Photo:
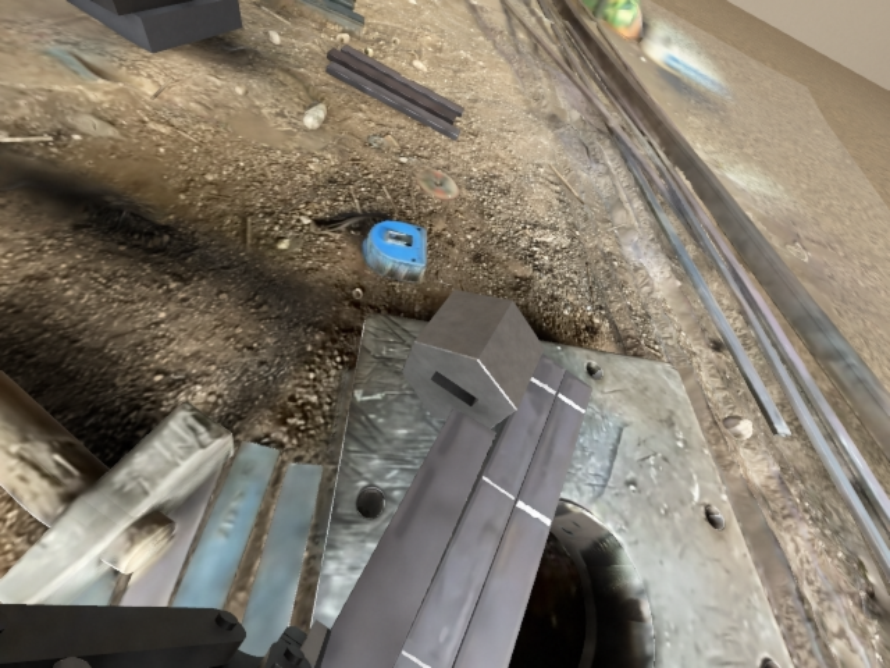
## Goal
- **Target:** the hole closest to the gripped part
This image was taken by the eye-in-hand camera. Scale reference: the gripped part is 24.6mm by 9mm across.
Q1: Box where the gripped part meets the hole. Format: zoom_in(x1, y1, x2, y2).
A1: zoom_in(340, 300, 650, 610)
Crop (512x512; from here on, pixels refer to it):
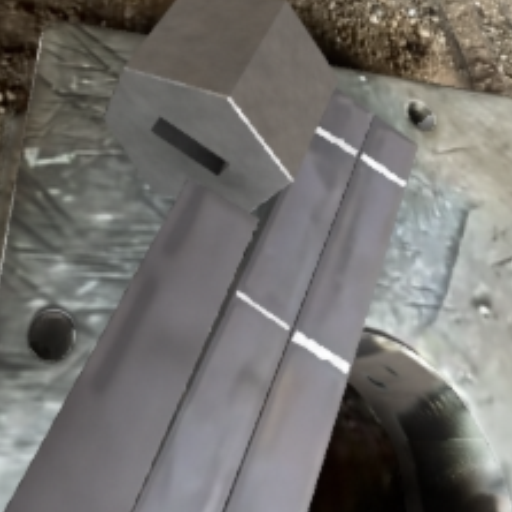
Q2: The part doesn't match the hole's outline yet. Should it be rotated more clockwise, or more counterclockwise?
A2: It should be rotated more clockwise.
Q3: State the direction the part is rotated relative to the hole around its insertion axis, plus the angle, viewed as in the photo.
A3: counterclockwise, 7°
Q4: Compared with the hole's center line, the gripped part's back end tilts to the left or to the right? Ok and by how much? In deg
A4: Right, 1 degree
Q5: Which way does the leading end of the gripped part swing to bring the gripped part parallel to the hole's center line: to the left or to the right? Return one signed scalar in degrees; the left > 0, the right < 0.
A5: -1
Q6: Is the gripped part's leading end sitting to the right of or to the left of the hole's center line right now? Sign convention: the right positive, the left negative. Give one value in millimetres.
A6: 17.1
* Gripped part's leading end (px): (220, 202)
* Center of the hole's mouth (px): (189, 146)
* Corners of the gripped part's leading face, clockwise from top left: (188, 176), (259, 217), (251, 227), (182, 188)
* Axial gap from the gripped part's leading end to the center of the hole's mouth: 11.7 mm
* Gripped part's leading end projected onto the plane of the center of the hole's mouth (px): (235, 173)
